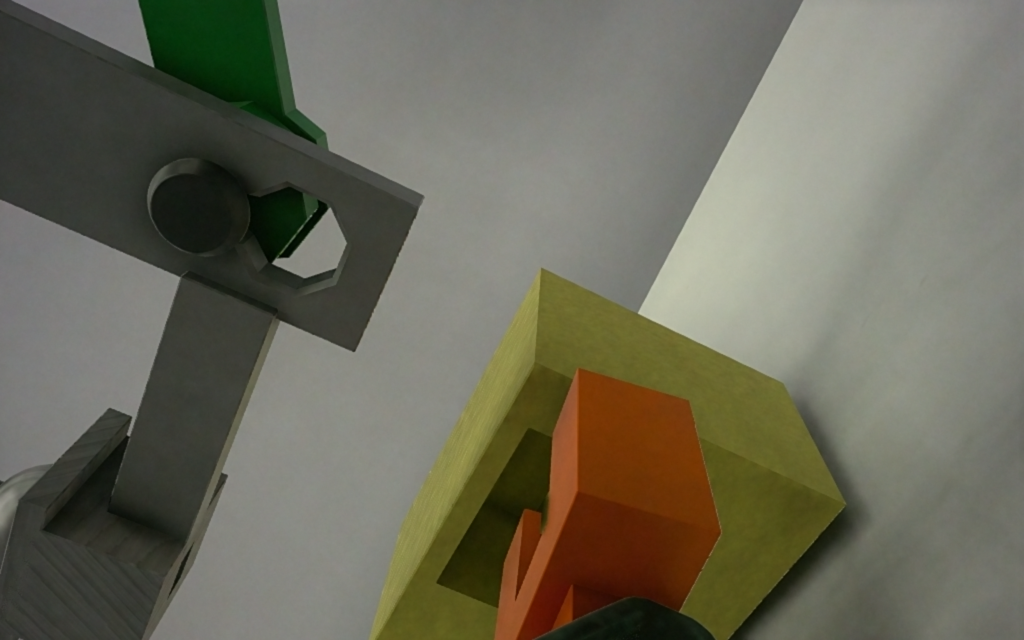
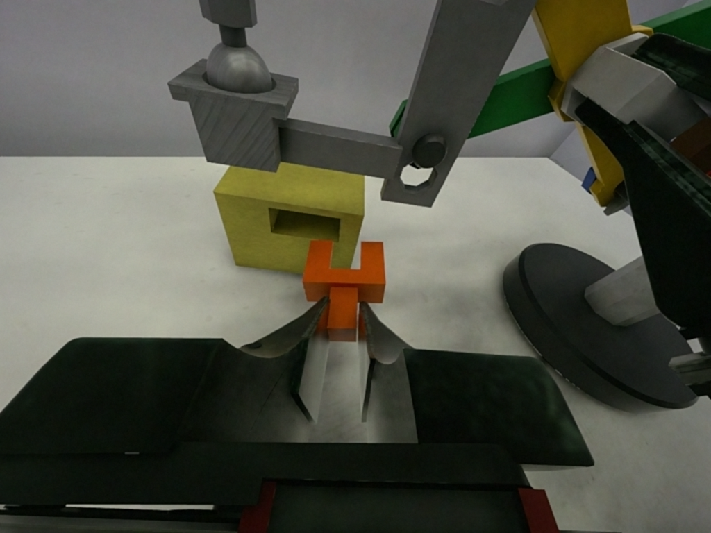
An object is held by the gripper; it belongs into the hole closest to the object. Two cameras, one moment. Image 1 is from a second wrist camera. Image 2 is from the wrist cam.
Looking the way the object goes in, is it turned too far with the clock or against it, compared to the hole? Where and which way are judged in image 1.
Against it
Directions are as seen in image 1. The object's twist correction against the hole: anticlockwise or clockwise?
The twist correction is clockwise.
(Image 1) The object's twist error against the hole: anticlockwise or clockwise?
The twist error is anticlockwise.
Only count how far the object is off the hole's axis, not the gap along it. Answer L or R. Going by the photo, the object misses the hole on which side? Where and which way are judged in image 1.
R
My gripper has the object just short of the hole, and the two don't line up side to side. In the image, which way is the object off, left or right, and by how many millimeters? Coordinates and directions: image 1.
Right, 13 mm
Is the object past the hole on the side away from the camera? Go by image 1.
No
